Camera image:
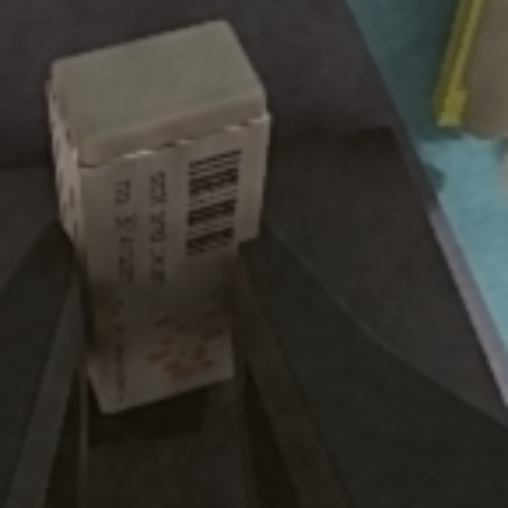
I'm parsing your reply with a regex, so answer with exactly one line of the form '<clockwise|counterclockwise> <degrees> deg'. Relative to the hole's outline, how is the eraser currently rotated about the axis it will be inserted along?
counterclockwise 8 deg
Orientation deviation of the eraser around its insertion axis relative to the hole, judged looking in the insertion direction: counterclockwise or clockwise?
counterclockwise
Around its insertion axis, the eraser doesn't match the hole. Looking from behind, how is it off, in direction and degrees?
Counter-clockwise by 8°
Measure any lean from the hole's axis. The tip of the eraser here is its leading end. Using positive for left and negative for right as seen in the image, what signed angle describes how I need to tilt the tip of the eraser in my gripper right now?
3°
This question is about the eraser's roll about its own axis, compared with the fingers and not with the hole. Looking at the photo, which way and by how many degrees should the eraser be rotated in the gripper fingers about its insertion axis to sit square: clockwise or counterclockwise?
clockwise, 17°
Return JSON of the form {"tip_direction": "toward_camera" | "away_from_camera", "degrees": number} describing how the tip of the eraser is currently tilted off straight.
{"tip_direction": "away_from_camera", "degrees": 2}
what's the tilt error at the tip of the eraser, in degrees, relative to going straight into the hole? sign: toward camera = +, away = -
-2°
